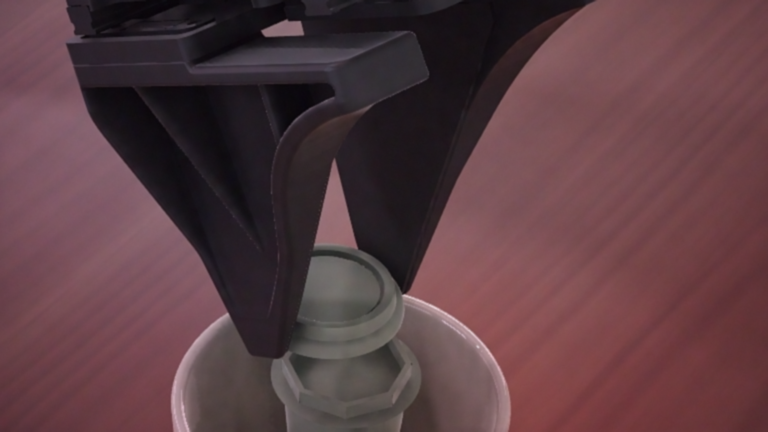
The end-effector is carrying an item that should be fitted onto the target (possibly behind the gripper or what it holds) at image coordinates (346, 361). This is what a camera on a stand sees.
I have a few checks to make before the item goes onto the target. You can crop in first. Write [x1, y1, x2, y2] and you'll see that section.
[210, 142, 500, 432]
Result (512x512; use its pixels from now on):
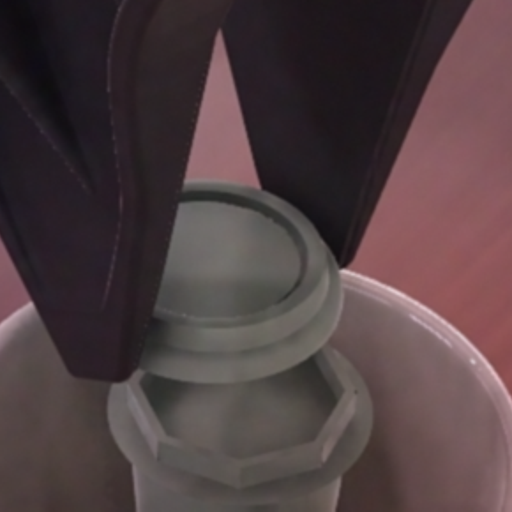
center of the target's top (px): [241, 386]
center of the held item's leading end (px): [206, 294]
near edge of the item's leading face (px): [201, 384]
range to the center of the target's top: 69.7 cm
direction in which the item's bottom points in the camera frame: [-0.07, 0.78, 0.62]
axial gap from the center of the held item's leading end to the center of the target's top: 15 mm
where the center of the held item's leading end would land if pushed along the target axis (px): [202, 375]

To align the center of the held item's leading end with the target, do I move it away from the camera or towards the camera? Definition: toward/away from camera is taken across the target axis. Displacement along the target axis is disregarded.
towards

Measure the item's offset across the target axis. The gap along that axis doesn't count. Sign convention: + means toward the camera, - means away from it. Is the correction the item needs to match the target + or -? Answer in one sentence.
The correction is +.

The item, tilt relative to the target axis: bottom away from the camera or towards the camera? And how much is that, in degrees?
3 degrees towards

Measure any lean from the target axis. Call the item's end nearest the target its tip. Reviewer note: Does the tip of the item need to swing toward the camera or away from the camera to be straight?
The tip needs to swing 3° away from the camera.

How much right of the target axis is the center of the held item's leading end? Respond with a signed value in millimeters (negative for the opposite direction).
-5
